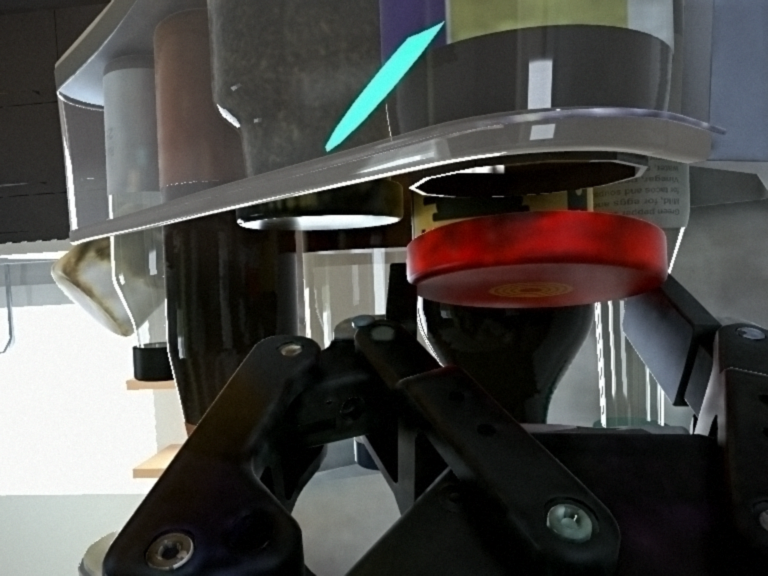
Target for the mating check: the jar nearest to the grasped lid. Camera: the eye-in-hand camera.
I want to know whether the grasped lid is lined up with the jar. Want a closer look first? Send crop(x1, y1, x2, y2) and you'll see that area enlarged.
crop(300, 40, 720, 460)
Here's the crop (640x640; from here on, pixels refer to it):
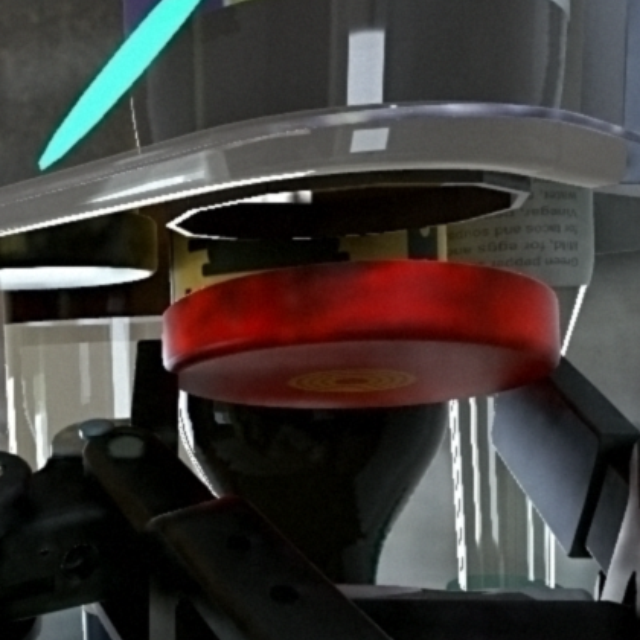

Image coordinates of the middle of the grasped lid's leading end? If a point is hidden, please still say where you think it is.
(349, 318)

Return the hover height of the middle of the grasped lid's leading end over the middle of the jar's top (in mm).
16

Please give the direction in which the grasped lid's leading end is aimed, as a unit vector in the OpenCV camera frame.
[0.01, -0.98, 0.19]

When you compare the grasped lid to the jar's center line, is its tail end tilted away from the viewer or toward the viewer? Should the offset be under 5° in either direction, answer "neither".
Toward

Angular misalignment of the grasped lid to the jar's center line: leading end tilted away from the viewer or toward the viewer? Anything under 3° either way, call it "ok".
Away

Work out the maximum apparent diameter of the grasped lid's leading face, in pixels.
395

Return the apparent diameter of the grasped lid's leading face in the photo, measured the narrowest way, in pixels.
97

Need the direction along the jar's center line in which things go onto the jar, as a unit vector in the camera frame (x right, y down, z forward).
[-0.05, -1.00, -0.04]

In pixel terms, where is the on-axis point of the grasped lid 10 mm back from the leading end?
(351, 375)

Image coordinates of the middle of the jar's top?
(340, 218)

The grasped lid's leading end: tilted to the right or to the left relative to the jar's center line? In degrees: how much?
0.3° right

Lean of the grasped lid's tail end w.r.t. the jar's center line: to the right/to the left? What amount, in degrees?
0.3° left

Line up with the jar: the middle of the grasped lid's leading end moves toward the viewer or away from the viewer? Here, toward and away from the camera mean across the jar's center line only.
Toward

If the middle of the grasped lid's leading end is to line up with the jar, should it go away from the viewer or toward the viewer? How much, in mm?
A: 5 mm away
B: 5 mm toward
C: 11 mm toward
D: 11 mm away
B

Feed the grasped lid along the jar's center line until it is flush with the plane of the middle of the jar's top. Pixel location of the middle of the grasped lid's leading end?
(345, 221)
